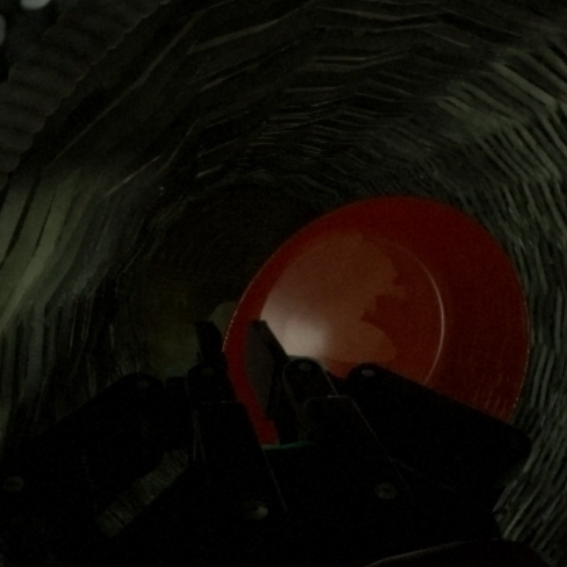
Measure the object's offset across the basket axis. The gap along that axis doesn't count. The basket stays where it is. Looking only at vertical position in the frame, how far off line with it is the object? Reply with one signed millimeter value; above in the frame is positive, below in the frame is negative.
+22.1 mm
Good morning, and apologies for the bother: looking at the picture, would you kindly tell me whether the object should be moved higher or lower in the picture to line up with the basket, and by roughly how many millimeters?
Lower, by 22.1 mm
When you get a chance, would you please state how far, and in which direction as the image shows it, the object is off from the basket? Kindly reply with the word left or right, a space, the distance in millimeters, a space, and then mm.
right 2.6 mm
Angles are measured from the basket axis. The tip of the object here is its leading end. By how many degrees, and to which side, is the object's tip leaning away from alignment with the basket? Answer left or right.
3 degrees, right
